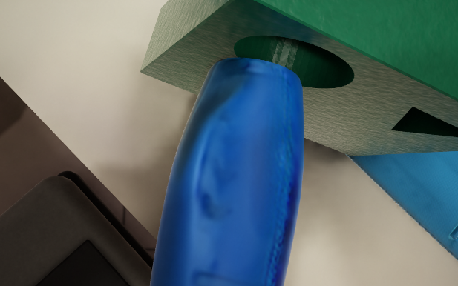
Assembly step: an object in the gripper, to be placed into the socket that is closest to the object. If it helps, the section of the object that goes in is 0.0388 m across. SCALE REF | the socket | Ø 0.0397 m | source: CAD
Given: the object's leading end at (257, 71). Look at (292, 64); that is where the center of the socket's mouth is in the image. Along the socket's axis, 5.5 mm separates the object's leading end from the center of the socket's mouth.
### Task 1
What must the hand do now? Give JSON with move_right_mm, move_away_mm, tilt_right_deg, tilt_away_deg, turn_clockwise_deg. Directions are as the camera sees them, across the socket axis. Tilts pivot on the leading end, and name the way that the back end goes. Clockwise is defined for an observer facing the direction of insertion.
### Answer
{"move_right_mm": 10.4, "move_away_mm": 0.0, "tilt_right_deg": -5, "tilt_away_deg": 0, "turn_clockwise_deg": 0}
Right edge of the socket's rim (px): (352, 80)
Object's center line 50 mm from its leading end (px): (227, 225)
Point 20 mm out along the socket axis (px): (276, 122)
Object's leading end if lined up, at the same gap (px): (288, 80)
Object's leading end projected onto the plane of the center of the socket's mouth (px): (261, 55)
